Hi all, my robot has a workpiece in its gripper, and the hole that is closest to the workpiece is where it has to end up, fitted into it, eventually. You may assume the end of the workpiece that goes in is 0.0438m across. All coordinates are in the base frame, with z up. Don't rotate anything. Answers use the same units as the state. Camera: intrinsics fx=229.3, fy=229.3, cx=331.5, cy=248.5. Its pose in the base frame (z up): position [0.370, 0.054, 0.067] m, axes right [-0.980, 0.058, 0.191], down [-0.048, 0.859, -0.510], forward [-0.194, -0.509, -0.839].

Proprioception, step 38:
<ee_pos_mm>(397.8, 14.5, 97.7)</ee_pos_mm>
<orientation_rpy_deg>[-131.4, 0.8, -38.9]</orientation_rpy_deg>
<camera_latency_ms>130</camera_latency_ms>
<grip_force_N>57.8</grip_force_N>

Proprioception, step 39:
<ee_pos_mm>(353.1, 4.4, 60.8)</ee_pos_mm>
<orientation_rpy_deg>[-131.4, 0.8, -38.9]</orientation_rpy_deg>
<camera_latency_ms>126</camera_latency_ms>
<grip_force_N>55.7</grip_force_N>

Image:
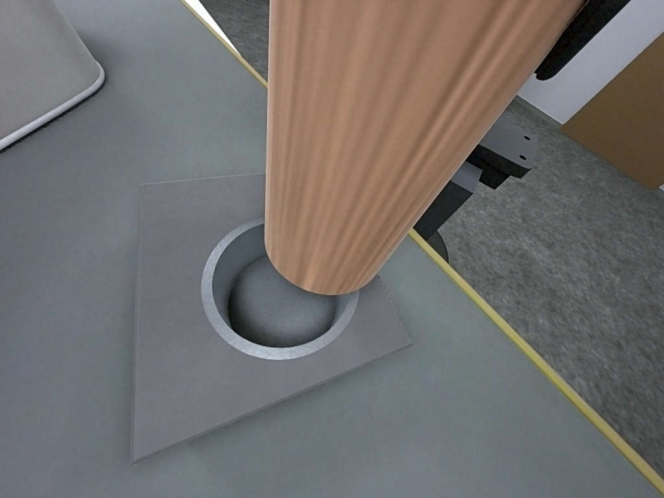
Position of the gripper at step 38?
(397.8, 14.5, 97.7)
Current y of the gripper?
4.4 mm
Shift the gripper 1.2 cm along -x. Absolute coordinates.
(341.1, 4.4, 60.8)
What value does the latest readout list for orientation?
[-131.4, 0.8, -38.9]
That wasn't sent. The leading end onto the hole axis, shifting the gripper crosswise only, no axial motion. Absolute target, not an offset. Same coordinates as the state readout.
(366.9, 17.2, 60.8)
